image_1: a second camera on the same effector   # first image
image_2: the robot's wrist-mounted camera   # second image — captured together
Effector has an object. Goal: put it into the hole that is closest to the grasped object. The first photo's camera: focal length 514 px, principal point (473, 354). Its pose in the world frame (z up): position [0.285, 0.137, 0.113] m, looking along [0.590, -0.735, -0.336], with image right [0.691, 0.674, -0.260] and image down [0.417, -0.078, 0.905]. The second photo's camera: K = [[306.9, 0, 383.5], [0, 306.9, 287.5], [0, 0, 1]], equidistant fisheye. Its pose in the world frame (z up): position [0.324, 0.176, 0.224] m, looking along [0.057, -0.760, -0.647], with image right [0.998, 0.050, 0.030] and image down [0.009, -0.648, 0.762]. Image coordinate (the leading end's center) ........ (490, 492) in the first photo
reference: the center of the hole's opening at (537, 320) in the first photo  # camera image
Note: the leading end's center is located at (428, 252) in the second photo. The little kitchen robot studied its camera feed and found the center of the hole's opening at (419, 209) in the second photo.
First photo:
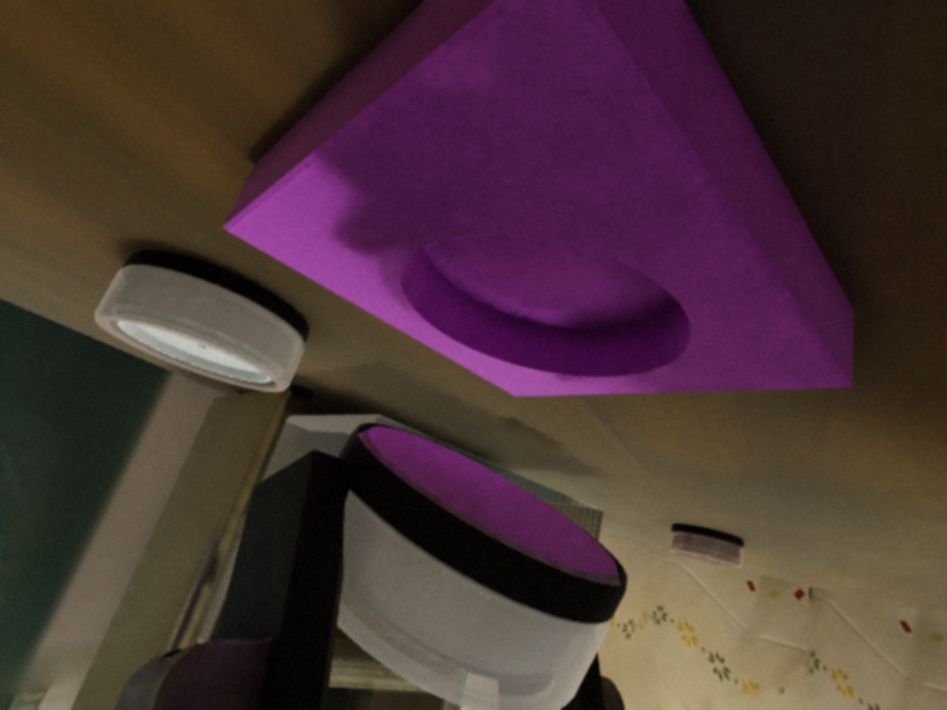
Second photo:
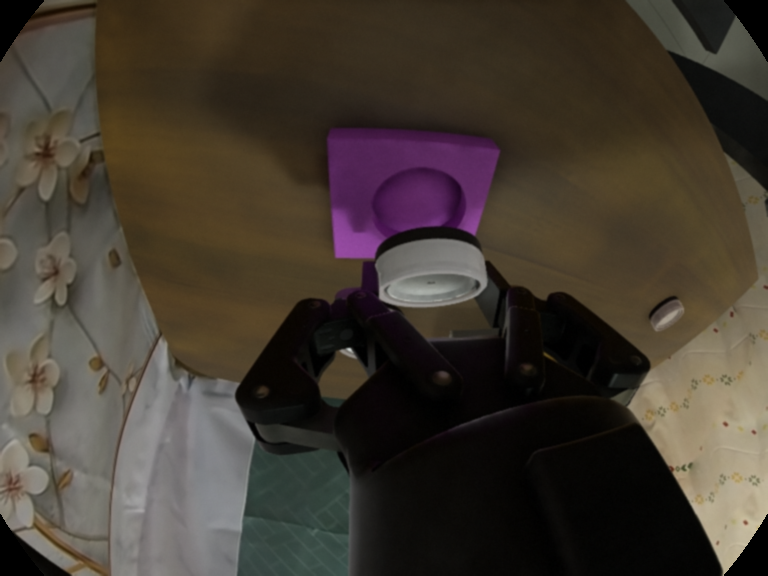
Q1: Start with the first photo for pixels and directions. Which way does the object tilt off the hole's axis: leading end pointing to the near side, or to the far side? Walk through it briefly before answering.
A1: If it were straight, the object would be seen about 84° from end-on
It's seen about 100° from end-on
Its rear end leans 100 - 84 = 16° to the far side, so its leading end points to the near side
Answer: Near side

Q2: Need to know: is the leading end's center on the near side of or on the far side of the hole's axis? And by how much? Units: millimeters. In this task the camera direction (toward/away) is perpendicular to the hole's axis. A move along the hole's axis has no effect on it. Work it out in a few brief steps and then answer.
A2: The first photo: leading end at (490, 492), hole at (537, 320)
The second photo: leading end at (428, 252), hole at (419, 209)
Let g be the gap along the axis, d the offset away from the first photo's camera, and s the offset to the right in the first photo
s ≈ -0.8 mm
In the first photo it looks 34.5 mm out along the axis: 0.91 g + 0.42 d = 34.5
In the second photo it looks 0.5 mm across the axis (right is positive): 0.48 d + 0.88 s = 0.5
Solving: g = 36.8 mm, d = 2.5 mm
Answer: Far side, 2.5 mm

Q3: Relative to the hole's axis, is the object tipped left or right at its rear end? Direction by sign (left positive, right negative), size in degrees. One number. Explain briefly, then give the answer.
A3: Leading end at (490, 492)
20 mm back along its center line: (442, 584)
If it were straight, that would be at (463, 601)
The difference has a component of 25.5 px left
At about 5.34 px/mm, that's 25.5 / 5.34 = 4.8 mm
Its rear end leans asin(4.8 / 20) = 14° that way, so its leading end points right
Answer: 14
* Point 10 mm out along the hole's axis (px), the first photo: (527, 363)
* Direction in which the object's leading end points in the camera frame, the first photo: [0.47, -0.88, 0.04]
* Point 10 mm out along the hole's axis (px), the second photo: (420, 219)
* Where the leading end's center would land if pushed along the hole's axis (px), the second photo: (420, 213)
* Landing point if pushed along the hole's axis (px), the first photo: (532, 324)

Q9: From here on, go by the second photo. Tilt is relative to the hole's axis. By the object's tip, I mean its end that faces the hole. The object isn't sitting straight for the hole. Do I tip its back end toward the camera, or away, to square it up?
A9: Toward

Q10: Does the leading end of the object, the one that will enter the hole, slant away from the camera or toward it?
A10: toward
